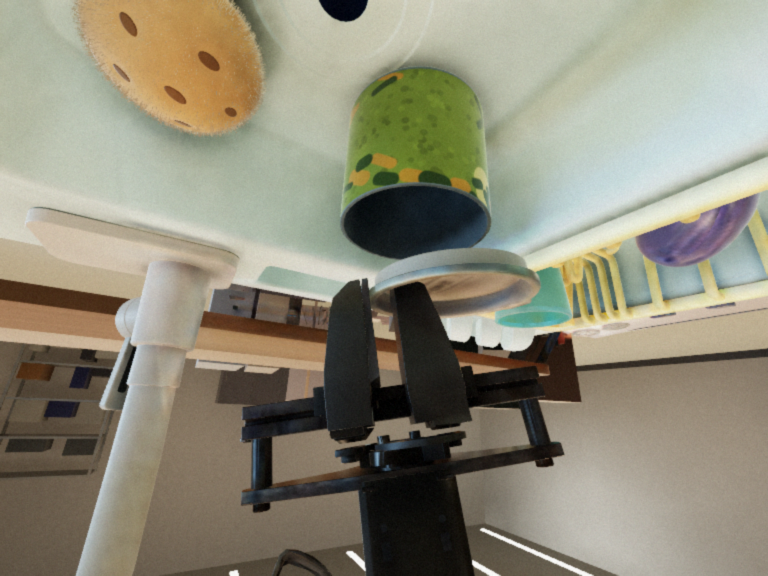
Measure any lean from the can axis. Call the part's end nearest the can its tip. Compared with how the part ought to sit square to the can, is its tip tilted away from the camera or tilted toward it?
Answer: Toward it
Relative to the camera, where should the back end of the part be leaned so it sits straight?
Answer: Toward the camera
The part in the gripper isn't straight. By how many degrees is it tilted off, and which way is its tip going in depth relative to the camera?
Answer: 3°, tip toward the camera
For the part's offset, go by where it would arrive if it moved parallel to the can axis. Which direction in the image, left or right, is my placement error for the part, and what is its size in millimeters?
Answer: Right, 14.0 mm
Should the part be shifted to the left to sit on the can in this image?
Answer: Yes
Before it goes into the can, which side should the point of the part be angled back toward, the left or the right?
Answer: It should be angled back toward the right.
